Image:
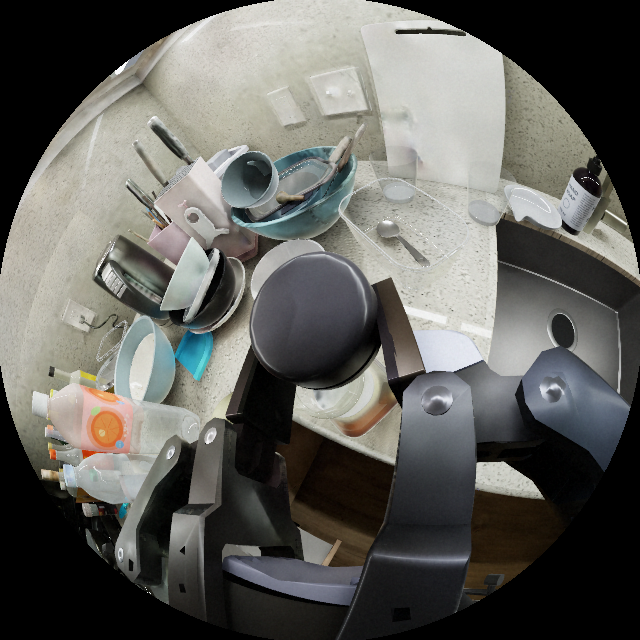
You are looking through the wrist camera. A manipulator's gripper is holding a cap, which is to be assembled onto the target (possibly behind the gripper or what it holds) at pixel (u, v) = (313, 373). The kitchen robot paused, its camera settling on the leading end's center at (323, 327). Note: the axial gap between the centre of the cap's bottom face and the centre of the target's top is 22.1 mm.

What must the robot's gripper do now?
Swing the cap's back end 5.8° right, pivoting on its leading end. Move the cap 11.6 mm left and 10.9 mm down in the image. Then guide it straight on.

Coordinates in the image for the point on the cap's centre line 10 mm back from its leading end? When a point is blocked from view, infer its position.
(308, 315)

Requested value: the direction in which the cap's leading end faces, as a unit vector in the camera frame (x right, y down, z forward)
[0.42, 0.35, 0.83]

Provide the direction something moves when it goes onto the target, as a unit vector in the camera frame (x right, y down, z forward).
[0.33, 0.37, 0.87]

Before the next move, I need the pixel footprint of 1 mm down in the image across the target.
2.4

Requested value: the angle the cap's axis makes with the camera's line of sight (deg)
31.8

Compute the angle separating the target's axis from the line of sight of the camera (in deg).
23.0

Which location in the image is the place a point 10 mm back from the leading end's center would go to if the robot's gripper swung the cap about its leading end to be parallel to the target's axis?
(311, 314)

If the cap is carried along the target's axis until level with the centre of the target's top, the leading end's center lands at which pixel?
(340, 345)

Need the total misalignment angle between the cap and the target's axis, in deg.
5.8
